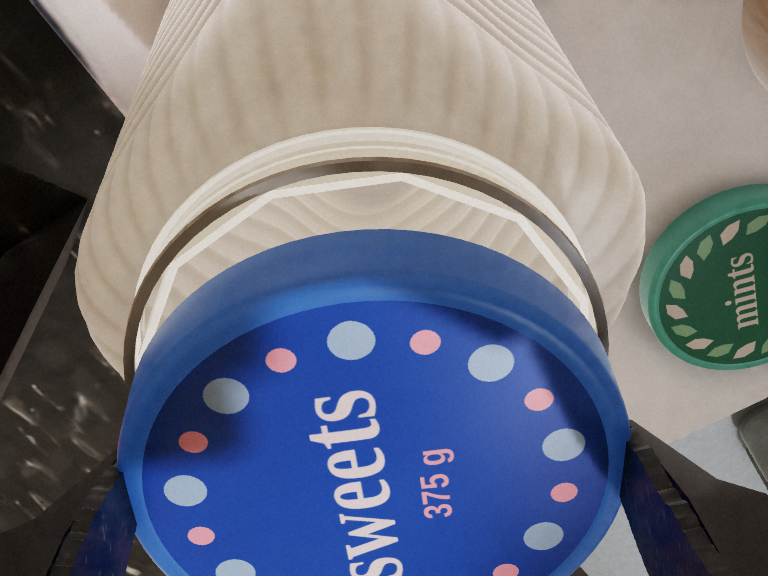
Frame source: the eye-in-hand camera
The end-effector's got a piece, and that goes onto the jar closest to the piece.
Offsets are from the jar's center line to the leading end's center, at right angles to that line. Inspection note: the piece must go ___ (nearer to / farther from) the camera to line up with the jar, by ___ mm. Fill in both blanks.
Nearer to, 11.6 mm

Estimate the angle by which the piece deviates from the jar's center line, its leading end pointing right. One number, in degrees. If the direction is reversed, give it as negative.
1

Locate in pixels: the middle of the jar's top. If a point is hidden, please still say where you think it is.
(369, 380)

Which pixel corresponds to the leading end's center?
(374, 439)

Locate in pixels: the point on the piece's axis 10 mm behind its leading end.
(377, 479)

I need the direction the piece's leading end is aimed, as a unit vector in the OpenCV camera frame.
[-0.05, -0.55, 0.83]

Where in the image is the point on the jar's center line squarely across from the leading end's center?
(370, 390)

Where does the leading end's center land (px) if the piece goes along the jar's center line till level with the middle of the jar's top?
(374, 429)

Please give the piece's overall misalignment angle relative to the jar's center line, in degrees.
1°
